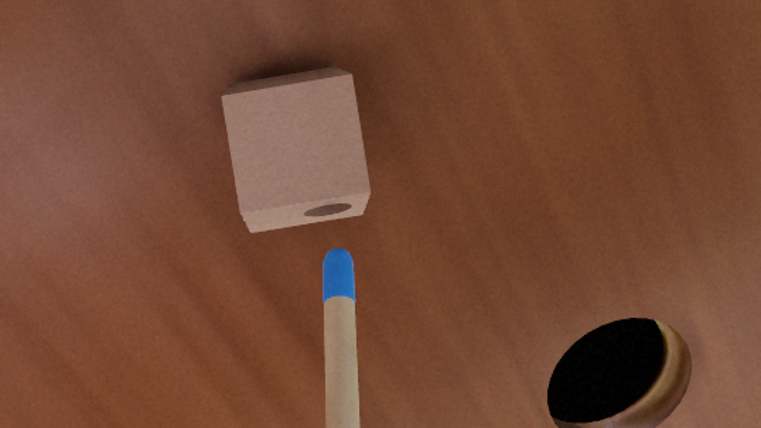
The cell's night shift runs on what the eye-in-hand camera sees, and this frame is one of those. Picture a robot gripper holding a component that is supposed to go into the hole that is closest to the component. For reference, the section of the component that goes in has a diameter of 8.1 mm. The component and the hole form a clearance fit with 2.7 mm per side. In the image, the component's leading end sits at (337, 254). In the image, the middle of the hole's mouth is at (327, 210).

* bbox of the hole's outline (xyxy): [303, 203, 352, 216]
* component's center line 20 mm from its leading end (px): (339, 323)
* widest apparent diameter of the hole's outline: 49 px
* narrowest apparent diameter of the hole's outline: 10 px
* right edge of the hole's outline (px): (352, 205)
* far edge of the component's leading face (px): (338, 262)
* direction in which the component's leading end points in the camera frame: [0.00, -0.91, 0.41]
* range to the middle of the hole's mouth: 18.2 cm
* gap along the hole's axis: 13.8 mm
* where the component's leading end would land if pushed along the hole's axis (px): (329, 202)
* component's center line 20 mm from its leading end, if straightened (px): (349, 330)

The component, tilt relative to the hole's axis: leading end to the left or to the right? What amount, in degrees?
right, 6.2°

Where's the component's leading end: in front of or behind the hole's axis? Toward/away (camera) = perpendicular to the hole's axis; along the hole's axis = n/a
in front

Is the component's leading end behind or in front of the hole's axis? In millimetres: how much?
in front, 9.4 mm

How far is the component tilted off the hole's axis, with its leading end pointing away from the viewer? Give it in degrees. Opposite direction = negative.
25.6

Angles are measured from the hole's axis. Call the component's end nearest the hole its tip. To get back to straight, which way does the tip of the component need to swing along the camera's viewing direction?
Toward the camera
